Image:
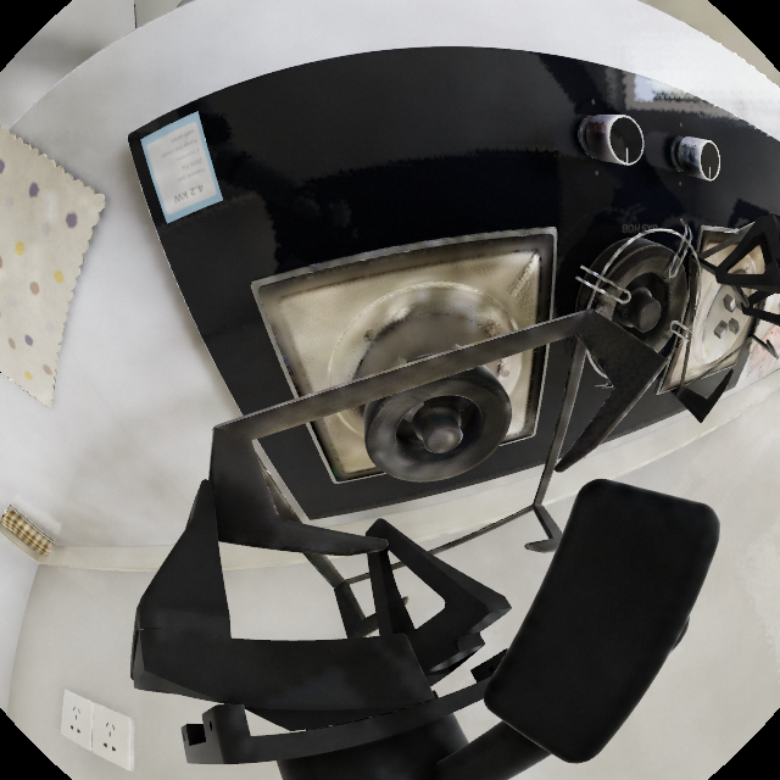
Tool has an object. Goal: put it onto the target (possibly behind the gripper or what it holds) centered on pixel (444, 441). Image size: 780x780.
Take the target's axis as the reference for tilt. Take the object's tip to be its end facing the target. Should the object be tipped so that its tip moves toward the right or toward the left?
Its tip should move toward the right.

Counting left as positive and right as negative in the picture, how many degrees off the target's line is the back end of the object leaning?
-9°

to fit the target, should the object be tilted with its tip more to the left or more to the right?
right

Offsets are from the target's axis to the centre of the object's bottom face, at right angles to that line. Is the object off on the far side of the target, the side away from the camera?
No

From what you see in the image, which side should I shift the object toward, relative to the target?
The right

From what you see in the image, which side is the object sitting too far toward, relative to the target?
The left

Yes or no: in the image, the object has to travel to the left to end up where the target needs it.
No
